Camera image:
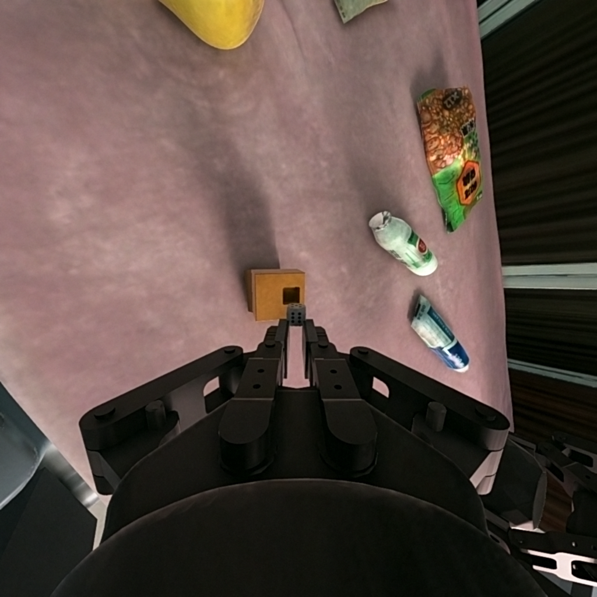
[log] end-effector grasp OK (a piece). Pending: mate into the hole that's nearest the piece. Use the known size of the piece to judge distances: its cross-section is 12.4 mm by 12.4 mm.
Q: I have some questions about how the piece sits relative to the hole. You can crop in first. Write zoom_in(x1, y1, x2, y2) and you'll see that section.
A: zoom_in(220, 240, 320, 340)
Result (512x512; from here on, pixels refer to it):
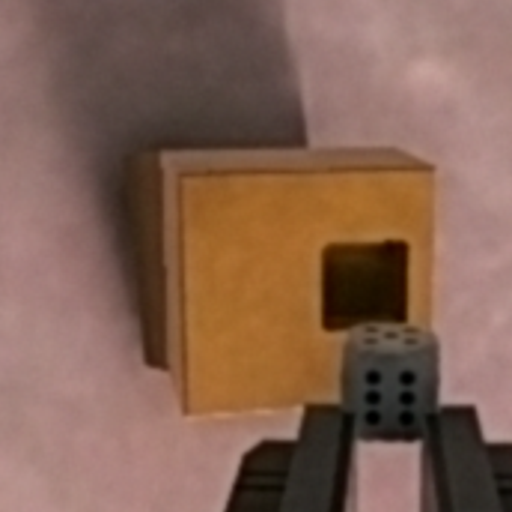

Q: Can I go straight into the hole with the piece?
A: Not yet. Tilt the piece's back end 15.8° right, pivoting on its leading end. Move the piece 3.0 mm right and 4.9 mm toward the top of the picture. Then guide it straight in.
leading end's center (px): [390, 367]
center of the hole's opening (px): [365, 286]
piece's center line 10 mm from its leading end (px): [390, 391]
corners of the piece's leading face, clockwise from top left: [344, 321], [438, 323], [435, 412], [343, 410]
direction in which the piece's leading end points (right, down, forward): [-0.01, -0.25, 0.97]
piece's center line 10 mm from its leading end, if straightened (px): [411, 390]
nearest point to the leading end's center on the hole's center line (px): [412, 330]
